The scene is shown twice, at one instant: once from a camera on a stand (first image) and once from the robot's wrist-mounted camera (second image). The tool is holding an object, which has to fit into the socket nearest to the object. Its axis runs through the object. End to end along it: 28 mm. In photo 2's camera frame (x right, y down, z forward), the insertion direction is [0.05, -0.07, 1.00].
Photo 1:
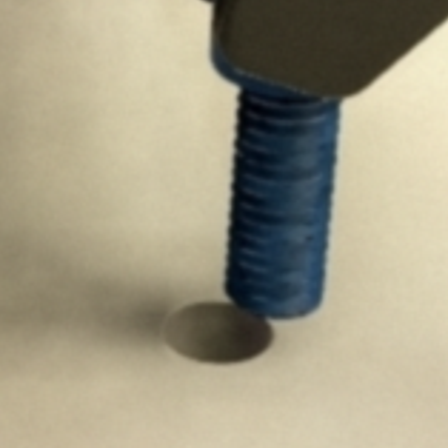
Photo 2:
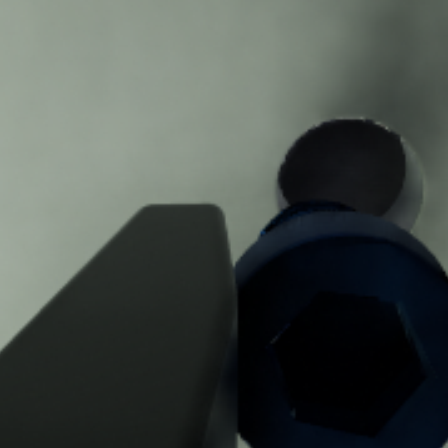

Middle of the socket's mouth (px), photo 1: (217, 330)
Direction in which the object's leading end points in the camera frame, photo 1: [-0.07, 0.91, 0.40]
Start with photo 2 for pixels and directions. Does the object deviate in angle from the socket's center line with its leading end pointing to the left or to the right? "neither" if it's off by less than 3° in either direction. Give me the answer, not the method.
neither
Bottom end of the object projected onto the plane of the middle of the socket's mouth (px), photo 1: (270, 342)
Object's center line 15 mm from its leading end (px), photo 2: (331, 310)
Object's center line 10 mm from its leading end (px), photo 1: (282, 185)
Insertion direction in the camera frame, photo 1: [-0.05, 0.91, 0.42]
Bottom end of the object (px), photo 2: (317, 263)
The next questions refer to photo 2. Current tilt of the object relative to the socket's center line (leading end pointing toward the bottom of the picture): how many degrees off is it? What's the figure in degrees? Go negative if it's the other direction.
-1
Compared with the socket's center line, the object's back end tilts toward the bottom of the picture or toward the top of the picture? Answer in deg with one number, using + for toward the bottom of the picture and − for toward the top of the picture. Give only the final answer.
1
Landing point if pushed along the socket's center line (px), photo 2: (315, 253)
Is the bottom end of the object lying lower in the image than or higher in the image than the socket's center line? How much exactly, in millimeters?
4.1 mm lower
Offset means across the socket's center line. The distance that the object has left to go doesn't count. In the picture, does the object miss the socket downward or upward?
It misses downward in the picture.
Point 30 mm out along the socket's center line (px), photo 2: (377, 260)
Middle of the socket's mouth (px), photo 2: (349, 189)
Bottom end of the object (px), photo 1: (273, 295)
